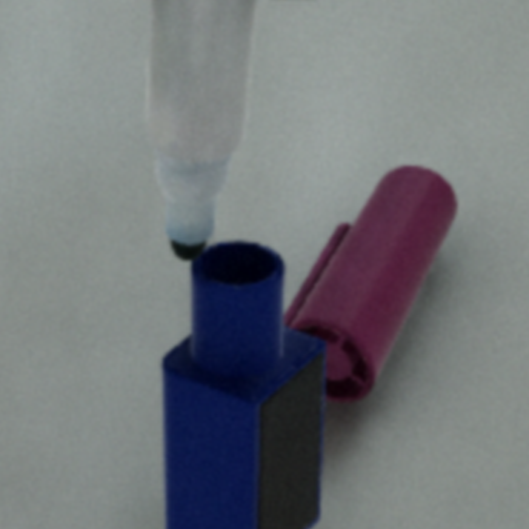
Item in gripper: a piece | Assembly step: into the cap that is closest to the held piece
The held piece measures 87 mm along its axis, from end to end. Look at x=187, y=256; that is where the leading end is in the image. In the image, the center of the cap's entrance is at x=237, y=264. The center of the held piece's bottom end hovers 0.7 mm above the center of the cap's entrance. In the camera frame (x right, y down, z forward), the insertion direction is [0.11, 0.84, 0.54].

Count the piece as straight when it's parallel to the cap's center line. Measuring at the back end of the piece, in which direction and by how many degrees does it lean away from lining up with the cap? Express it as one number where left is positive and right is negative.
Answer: -3°

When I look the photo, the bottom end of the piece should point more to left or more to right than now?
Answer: right

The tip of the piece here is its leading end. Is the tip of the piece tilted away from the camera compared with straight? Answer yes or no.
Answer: yes

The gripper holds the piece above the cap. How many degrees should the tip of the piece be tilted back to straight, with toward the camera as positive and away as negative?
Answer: +10°

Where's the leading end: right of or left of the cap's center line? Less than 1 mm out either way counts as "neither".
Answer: left

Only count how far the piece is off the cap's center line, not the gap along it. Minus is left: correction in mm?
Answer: 4.8 mm

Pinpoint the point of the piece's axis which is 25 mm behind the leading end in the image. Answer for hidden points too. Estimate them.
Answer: x=200, y=50

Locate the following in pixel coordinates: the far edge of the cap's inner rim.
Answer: x=237, y=243

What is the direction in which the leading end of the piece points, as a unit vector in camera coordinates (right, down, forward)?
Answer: [0.09, 0.73, 0.68]

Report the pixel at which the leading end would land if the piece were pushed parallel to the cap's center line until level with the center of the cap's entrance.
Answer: x=187, y=262

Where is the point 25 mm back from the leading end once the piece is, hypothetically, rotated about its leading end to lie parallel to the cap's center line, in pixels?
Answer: x=186, y=25

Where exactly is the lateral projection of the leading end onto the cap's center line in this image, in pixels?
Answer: x=237, y=258
